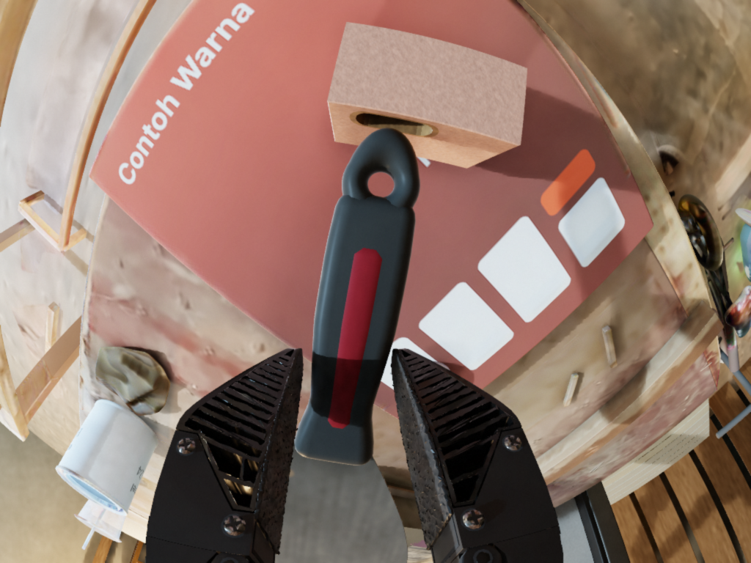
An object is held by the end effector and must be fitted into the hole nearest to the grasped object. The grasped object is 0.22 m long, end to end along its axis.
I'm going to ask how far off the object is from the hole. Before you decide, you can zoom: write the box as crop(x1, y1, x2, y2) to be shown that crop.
crop(230, 80, 610, 460)
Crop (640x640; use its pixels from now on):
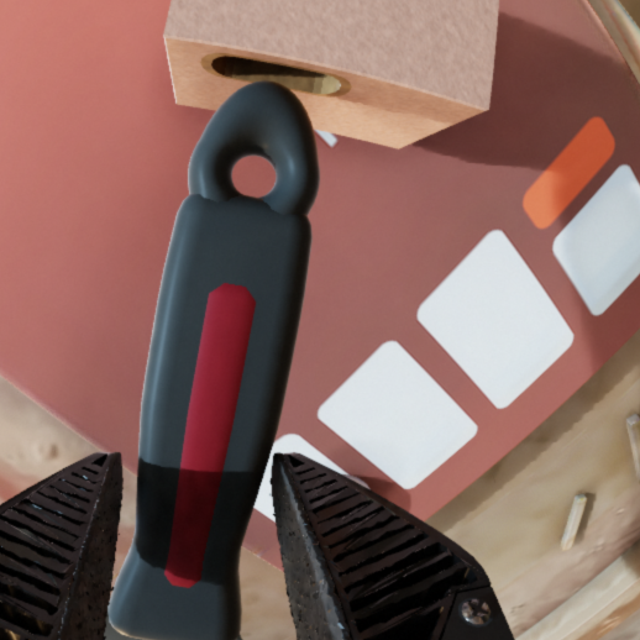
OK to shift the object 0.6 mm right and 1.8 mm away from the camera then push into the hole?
No. Tilt the object's back end 2° away from the camera, pivoting on its leading end. Then make that move, and guide it straight in.
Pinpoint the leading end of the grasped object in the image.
(271, 82)
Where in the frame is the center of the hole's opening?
(275, 75)
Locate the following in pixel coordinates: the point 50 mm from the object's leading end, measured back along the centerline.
(228, 316)
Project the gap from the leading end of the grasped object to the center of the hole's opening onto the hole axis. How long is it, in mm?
2.3 mm
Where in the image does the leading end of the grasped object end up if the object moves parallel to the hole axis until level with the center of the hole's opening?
(273, 72)
